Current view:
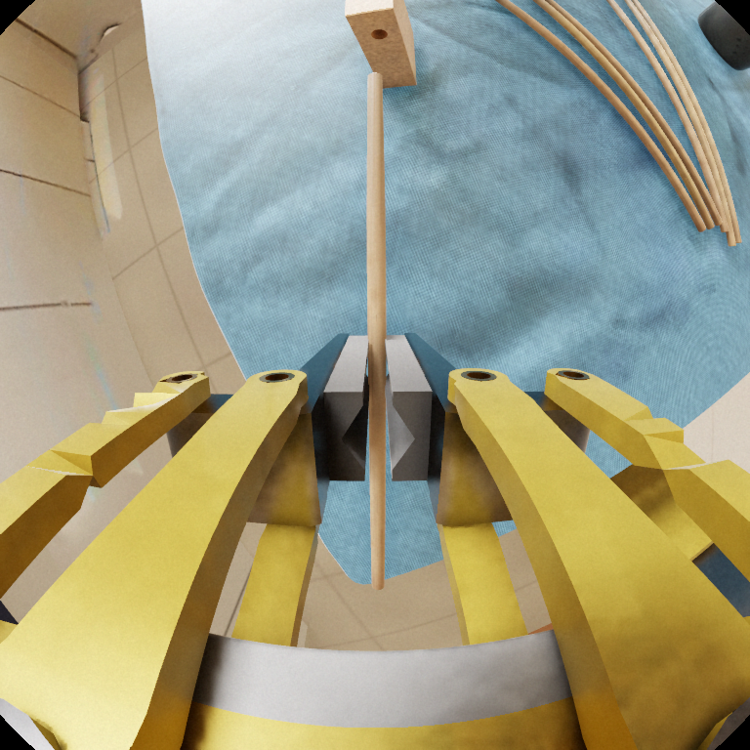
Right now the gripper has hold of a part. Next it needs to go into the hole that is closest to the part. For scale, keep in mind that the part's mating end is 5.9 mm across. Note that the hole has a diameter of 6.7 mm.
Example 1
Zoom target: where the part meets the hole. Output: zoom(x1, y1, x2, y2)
zoom(290, 0, 440, 150)
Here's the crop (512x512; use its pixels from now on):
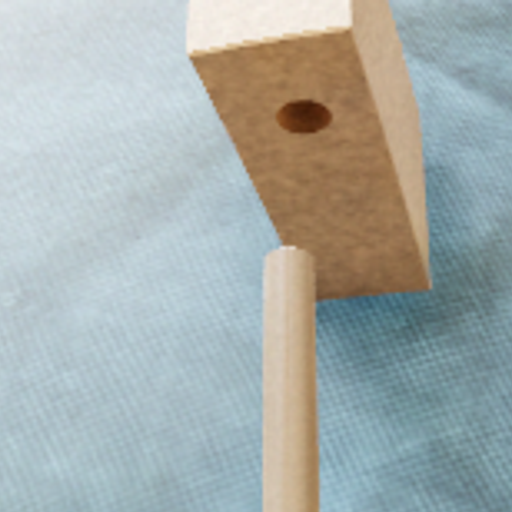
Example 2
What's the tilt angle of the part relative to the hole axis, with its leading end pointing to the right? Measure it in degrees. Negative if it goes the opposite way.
0
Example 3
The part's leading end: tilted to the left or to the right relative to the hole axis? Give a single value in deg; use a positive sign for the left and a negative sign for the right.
0
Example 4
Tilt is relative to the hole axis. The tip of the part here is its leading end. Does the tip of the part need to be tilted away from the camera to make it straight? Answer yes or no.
yes
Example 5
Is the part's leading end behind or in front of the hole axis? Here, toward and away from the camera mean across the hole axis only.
in front
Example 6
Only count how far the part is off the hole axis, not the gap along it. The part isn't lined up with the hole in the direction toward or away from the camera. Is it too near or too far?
Too near
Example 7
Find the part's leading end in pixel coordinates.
(289, 255)
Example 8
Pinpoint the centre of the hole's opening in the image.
(303, 117)
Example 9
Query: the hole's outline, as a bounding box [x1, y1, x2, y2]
[276, 100, 331, 133]
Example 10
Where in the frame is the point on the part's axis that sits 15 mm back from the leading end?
(290, 369)
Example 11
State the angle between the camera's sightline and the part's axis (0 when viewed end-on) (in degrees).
59
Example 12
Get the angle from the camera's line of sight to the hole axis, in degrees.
45
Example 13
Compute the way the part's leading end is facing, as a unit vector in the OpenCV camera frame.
[-0.01, -0.95, -0.31]
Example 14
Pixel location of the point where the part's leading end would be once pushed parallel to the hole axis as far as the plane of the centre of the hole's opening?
(288, 85)
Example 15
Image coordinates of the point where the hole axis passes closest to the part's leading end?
(305, 286)
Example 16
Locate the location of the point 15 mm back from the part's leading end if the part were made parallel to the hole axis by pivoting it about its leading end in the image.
(289, 361)
